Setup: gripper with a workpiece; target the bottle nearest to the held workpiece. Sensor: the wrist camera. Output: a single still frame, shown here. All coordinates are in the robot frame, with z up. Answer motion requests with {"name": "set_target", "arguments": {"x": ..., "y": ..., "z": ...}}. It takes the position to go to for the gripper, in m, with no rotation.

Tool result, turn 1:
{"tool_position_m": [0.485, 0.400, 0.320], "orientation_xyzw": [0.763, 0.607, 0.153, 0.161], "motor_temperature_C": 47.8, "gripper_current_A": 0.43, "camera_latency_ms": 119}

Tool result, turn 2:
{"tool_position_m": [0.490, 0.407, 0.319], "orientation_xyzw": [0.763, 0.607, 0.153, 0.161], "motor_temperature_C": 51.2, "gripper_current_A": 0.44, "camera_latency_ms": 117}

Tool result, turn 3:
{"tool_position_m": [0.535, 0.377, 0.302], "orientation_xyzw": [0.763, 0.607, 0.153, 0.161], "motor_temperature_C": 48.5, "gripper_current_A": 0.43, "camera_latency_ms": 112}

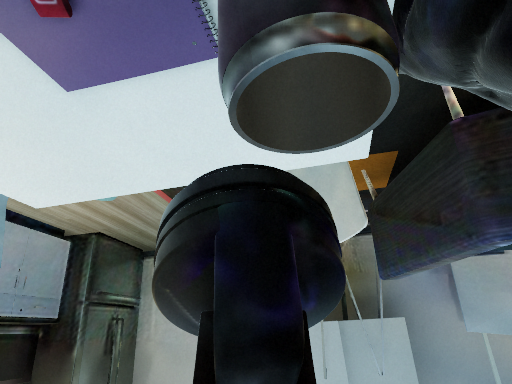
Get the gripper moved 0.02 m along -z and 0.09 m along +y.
{"name": "set_target", "arguments": {"x": 0.535, "y": 0.467, "z": 0.282}}

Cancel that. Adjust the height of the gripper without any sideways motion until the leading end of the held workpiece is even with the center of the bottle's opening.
{"name": "set_target", "arguments": {"x": 0.535, "y": 0.377, "z": 0.255}}
